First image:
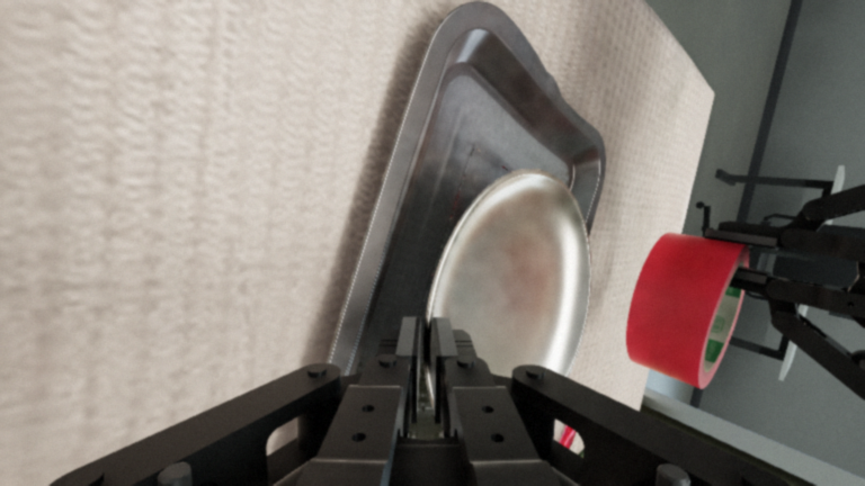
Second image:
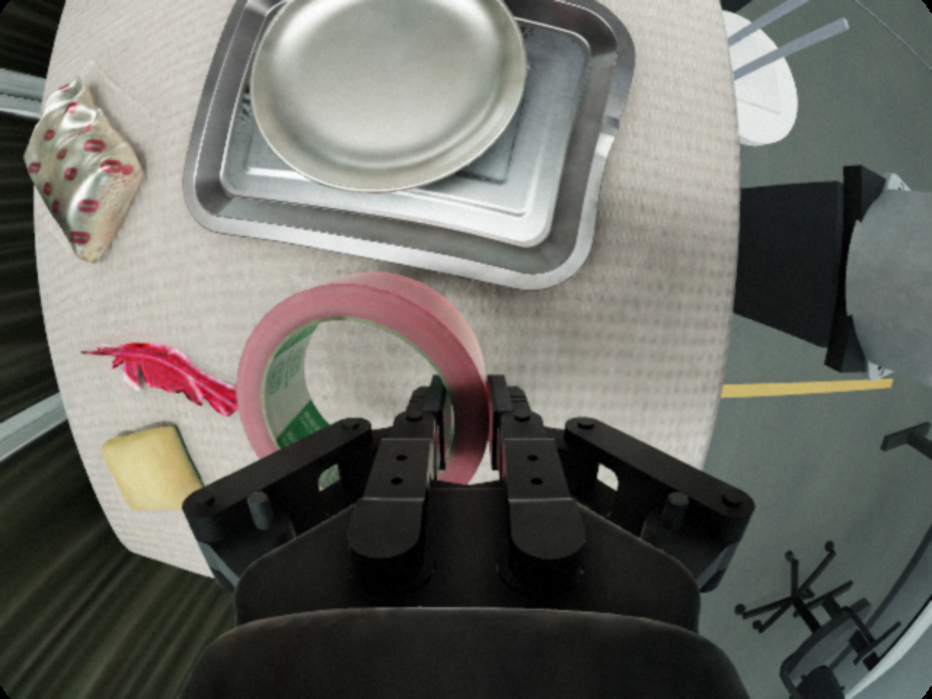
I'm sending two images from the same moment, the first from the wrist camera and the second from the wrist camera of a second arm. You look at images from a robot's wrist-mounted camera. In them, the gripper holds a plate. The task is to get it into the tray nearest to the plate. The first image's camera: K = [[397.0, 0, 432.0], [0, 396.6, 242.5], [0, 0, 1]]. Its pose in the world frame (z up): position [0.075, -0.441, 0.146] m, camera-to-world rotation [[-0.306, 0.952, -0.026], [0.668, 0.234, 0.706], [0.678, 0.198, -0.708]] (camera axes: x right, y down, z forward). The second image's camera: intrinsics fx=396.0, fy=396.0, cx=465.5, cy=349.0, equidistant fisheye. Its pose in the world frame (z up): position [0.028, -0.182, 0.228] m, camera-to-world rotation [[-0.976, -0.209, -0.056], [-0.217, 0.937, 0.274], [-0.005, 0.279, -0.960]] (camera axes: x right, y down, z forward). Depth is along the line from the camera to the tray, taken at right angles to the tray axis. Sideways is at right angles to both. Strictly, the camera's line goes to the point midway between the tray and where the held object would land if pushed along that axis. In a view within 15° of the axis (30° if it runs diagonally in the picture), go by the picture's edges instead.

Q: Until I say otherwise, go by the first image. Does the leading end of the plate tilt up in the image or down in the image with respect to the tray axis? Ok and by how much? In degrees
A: 4.9 deg down
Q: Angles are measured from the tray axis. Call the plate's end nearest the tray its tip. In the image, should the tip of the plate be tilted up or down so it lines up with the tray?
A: up
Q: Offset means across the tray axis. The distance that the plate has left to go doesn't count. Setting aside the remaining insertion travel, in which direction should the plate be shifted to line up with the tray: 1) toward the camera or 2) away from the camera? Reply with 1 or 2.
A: 2
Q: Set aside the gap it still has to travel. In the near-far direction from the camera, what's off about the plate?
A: It's too near the camera.
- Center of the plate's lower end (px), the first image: [507, 304]
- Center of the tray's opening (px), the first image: [490, 297]
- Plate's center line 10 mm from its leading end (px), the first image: [523, 309]
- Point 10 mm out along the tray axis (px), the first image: [504, 302]
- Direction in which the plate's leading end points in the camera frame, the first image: [-0.69, -0.11, 0.72]
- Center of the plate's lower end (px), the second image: [385, 68]
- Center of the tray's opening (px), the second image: [388, 91]
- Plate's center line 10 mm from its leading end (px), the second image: [383, 60]
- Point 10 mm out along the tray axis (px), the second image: [384, 85]
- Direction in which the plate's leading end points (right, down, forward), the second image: [-0.08, -0.28, 0.96]
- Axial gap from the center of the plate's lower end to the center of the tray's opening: 16.6 mm
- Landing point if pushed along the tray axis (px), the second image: [391, 79]
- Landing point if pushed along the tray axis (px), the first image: [482, 295]
